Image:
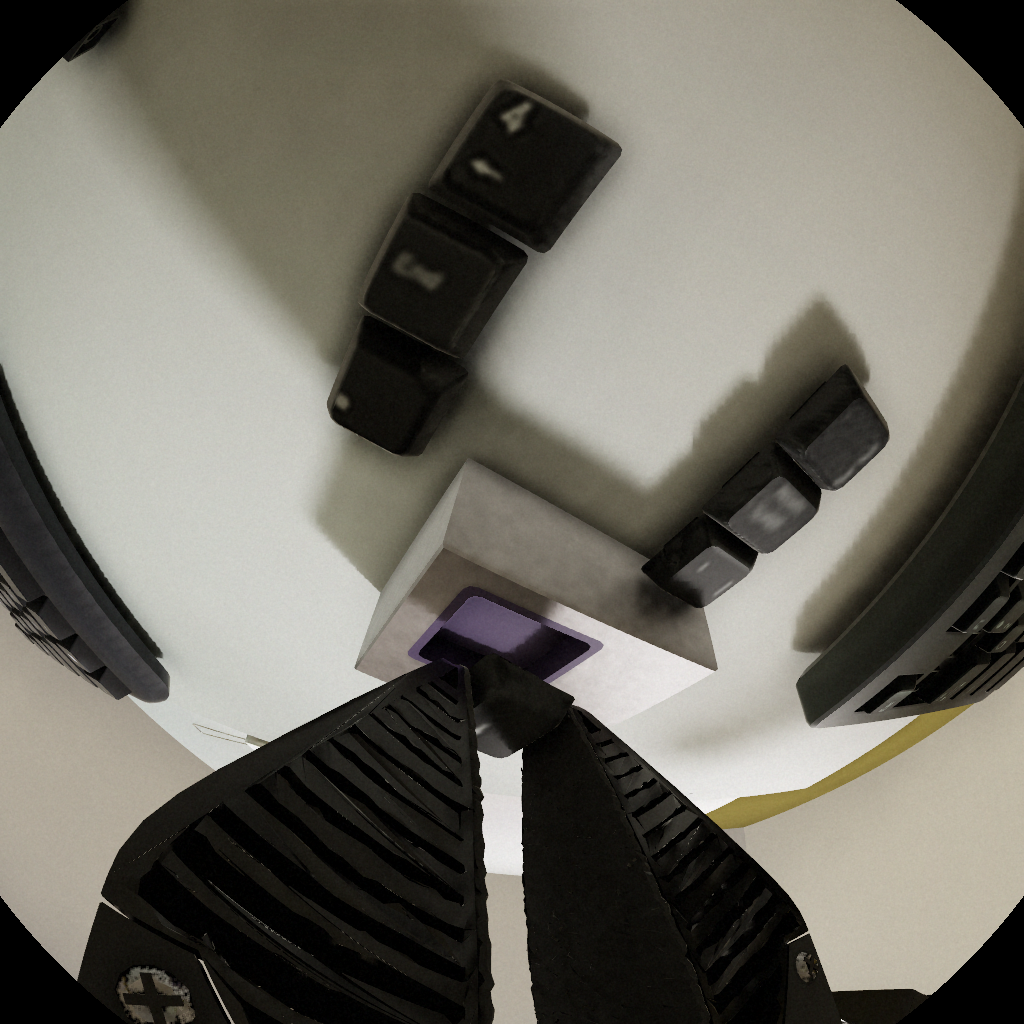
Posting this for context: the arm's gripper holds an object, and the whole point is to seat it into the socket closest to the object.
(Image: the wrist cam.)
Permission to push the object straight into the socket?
Not yet. Swing the object's back end 6° left and 12° farther from the camera, pivoting on its leading end. Twist it 9° counterclockwise, as seen from its back end. Then guide it straight in.
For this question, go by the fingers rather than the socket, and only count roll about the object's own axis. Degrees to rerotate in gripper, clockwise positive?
-10°
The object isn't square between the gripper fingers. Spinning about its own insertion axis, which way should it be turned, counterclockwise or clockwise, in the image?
counterclockwise
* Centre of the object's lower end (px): (497, 680)
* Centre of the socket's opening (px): (500, 652)
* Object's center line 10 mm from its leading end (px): (498, 729)
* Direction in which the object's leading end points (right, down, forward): [-0.04, -0.46, 0.89]
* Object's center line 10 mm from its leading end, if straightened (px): (491, 735)
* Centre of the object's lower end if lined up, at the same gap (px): (496, 685)
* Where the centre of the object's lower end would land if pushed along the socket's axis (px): (501, 647)
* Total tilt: 14°
